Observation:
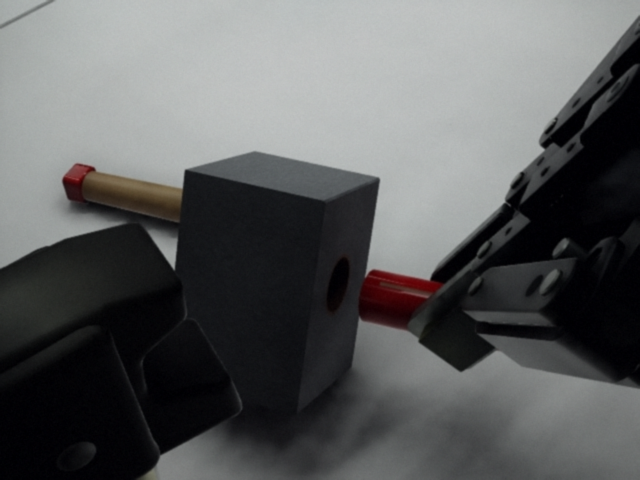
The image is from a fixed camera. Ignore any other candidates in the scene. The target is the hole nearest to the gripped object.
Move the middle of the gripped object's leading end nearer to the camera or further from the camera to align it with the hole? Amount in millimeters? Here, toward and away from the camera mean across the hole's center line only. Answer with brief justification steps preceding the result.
Leading end at [368, 295], hole at [338, 284]
Gap along the axis ≈ 7.0 mm
Pushed straight in, it lands at [346, 289]
Its miss has a component of 8.9 px further from the camera
Scale that way ≈ 1.08 px/mm
Offset = 8.9 / 1.08 = 8.2 mm
Final answer: 8.2 mm nearer
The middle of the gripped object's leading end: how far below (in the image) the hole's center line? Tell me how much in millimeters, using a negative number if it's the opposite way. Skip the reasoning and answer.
0.8
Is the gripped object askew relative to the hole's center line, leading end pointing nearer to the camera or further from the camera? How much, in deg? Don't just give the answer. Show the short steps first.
If it were straight, the gripped object would be seen about 73° from end-on
It's seen about 70° from end-on
Its tail end leans 73 - 70 = 3° nearer to the camera, so its leading end points further from the camera
Final answer: 3 degrees further
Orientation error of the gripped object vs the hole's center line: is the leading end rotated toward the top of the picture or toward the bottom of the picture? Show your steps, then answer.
Leading end at [368, 295]
10 mm back along its center line: [401, 302]
If it were straight, that would be at [401, 303]
The difference has a component of 1.3 px toward the top of the picture
At about 3.52 px/mm, that's 1.3 / 3.52 = 0.4 mm
Its tail end leans asin(0.4 / 10) = 2° that way, so its leading end points toward the bottom of the picture
Final answer: down
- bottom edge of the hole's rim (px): [331, 312]
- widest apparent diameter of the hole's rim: 57 px
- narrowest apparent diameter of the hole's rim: 18 px
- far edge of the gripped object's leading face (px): [377, 297]
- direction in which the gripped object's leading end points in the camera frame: [-0.90, -0.18, 0.39]
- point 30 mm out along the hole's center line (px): [439, 310]
